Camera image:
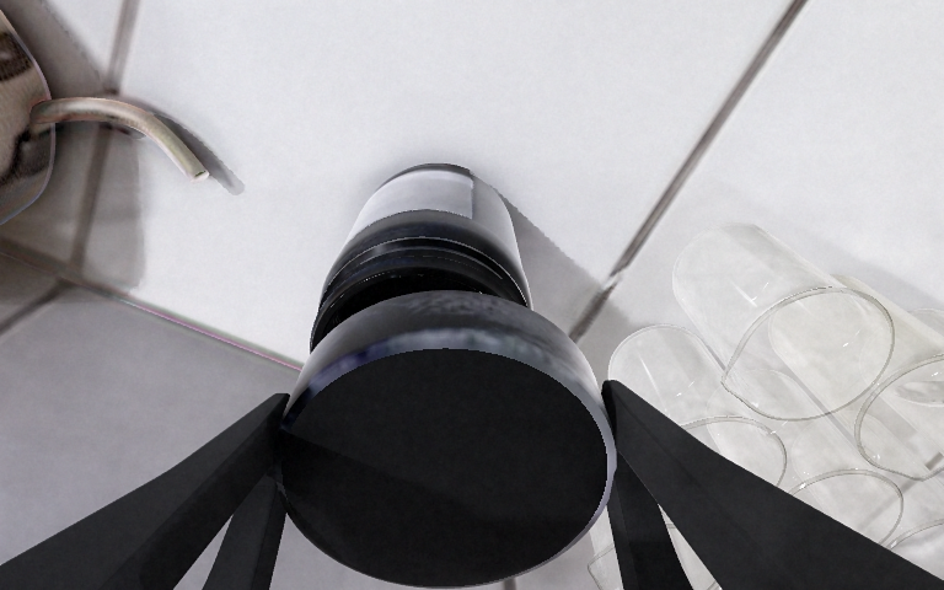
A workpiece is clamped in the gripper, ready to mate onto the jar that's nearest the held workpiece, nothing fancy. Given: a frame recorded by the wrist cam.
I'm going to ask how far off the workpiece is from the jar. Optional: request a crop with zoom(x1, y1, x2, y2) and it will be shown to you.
zoom(220, 100, 710, 590)
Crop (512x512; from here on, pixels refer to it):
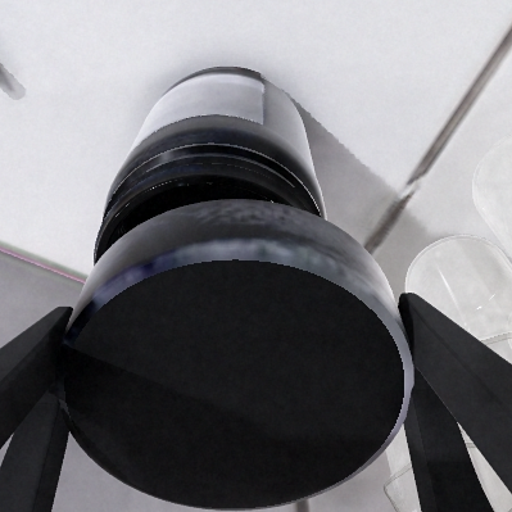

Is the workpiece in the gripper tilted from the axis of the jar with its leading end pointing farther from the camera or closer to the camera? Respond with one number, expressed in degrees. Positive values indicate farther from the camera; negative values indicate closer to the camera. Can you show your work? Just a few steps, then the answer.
If it were straight, the workpiece would be seen about 39° from end-on
It's seen about 41° from end-on
Its rear end leans 41 - 39 = 2° farther from the camera, so its leading end points closer to the camera
So: -2

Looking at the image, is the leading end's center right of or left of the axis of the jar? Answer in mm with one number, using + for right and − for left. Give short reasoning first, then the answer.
Leading end at (237, 338), jar at (209, 279)
Gap along the axis ≈ 28.4 mm
Pushed straight on, it lands at (240, 263)
Its miss has a component of 29.3 px right
Scale that way ≈ 4.03 px/mm
Offset = 29.3 / 4.03 = 7.3 mm
So: 7.3

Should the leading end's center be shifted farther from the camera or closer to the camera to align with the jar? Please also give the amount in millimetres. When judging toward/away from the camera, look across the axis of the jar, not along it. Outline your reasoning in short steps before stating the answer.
Leading end at (237, 338), jar at (209, 279)
Gap along the axis ≈ 28.4 mm
Pushed straight on, it lands at (240, 263)
Its miss has a component of 18.2 px closer to the camera
Scale that way ≈ 3.39 px/mm
Offset = 18.2 / 3.39 = 5.4 mm
So: 5.4 mm farther
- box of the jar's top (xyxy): [93, 175, 323, 367]
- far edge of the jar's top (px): (203, 369)
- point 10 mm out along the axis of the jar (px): (206, 303)
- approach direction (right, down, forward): [-0.01, -0.44, 0.90]
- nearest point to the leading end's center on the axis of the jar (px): (200, 356)
